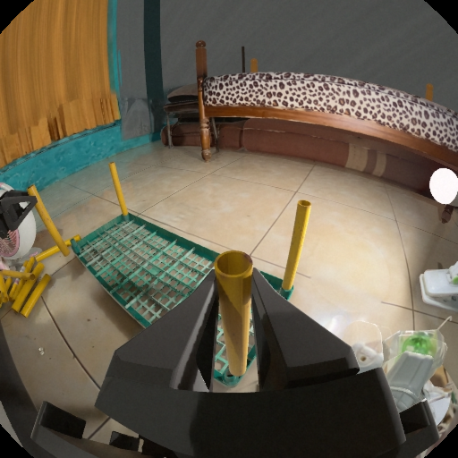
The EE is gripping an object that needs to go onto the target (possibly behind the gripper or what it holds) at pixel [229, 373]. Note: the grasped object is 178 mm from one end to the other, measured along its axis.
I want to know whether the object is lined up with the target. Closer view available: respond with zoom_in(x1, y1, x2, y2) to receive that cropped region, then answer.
zoom_in(180, 330, 280, 430)
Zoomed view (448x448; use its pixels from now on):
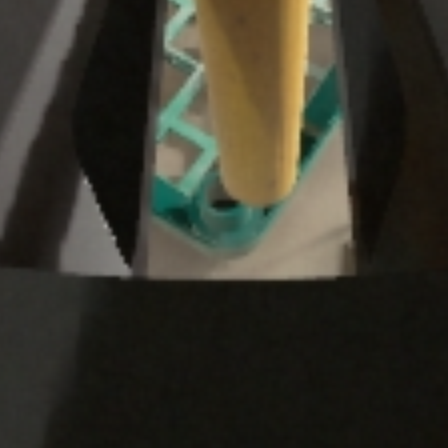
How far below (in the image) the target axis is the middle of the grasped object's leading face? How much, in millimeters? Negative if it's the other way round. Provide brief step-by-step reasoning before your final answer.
Leading end at (258, 173), target at (224, 192)
Gap along the axis ≈ 33.7 mm
Pushed straight on, it lands at (258, 203)
Its miss has a component of 11.2 px down in the image
Scale that way ≈ 3.04 px/mm
Offset = 11.2 / 3.04 = 3.7 mm
So: 3.7
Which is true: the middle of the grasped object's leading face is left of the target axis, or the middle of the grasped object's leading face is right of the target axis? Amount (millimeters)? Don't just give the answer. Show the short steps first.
Leading end at (258, 173), target at (224, 192)
Gap along the axis ≈ 33.7 mm
Pushed straight on, it lands at (258, 203)
Its miss has a component of 33.9 px right
Scale that way ≈ 3.42 px/mm
Offset = 33.9 / 3.42 = 9.9 mm
So: Right, 9.9 mm
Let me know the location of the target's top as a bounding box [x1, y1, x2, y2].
[197, 169, 250, 216]
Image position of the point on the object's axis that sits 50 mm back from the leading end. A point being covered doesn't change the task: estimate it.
(256, 111)
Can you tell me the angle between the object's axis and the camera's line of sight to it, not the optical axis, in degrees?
17 degrees
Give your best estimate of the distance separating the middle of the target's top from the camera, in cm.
29.5 cm
